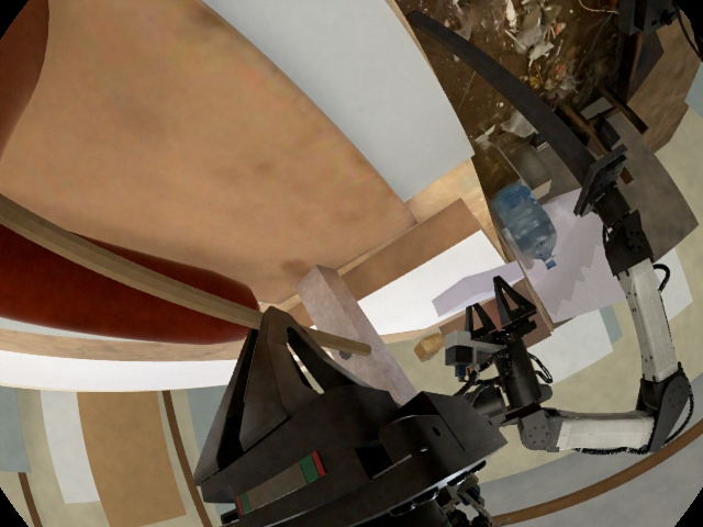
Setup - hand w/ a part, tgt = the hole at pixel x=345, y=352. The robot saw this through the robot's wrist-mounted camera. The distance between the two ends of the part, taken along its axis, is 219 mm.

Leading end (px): [366, 350]
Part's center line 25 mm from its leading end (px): [345, 345]
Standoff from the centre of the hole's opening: 10.6 mm
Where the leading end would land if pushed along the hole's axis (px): [373, 348]
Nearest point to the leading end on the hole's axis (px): [337, 353]
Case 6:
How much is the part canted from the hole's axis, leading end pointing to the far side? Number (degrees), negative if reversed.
-1
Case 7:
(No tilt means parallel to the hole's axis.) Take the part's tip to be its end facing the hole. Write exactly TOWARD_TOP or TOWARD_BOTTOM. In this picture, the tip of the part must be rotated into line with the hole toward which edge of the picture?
TOWARD_TOP
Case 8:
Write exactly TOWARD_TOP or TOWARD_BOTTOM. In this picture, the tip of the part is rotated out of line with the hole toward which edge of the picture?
TOWARD_BOTTOM
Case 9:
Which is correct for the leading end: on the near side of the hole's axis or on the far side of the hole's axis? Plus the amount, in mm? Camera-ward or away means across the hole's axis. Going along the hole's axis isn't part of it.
Near side, 25.2 mm
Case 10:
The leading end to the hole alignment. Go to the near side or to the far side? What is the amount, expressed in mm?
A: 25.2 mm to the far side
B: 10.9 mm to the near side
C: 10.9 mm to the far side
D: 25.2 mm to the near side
A
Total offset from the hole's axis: 25.2 mm
